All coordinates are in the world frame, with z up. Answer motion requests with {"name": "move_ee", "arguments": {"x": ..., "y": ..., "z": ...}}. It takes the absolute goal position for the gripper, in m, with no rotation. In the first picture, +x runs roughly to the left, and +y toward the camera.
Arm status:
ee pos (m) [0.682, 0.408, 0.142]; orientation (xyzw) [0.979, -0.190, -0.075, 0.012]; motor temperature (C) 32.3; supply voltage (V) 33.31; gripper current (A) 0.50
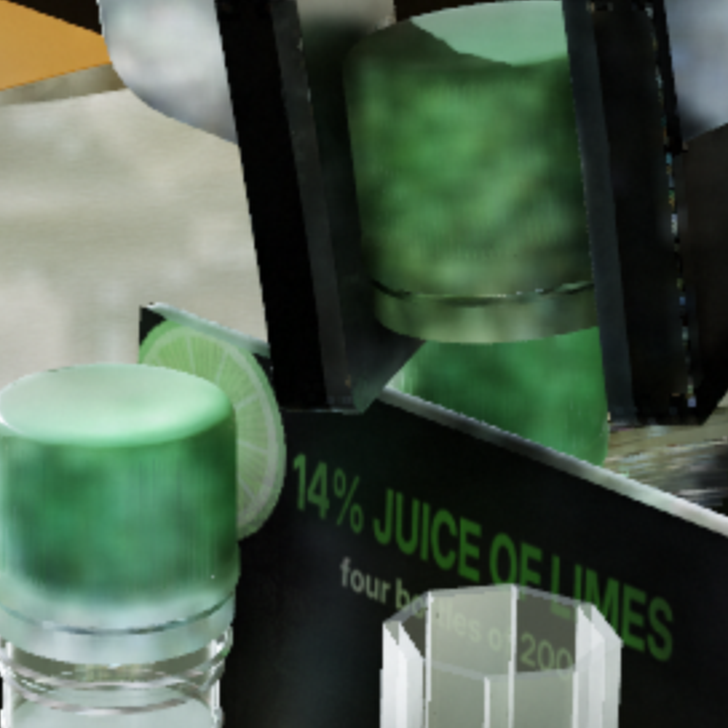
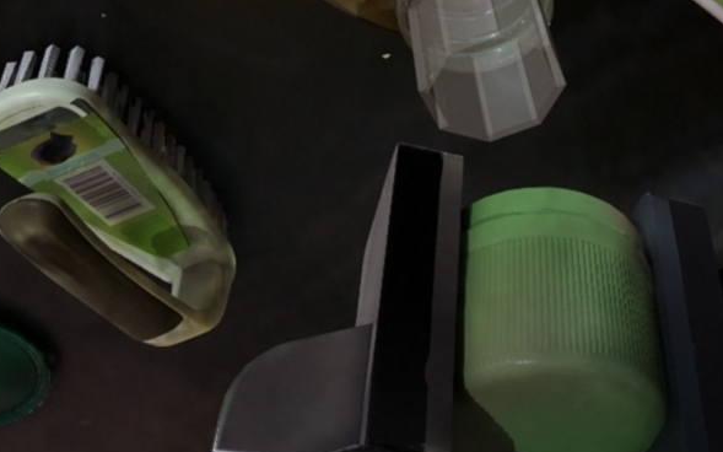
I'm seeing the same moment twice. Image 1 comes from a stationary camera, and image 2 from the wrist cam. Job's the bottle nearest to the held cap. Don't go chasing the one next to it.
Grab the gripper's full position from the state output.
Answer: [0.682, 0.408, 0.142]
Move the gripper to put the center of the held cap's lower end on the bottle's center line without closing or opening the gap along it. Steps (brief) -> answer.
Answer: Now at [0.682, 0.408, 0.142]
Move by [0.001, 0.000, 0.000]
x: 0.682 + 0.001 = 0.683
y: 0.408 + 0.000 = 0.408
z: 0.142 + 0.000 = 0.142
Answer: {"name": "move_ee", "arguments": {"x": 0.683, "y": 0.408, "z": 0.142}}
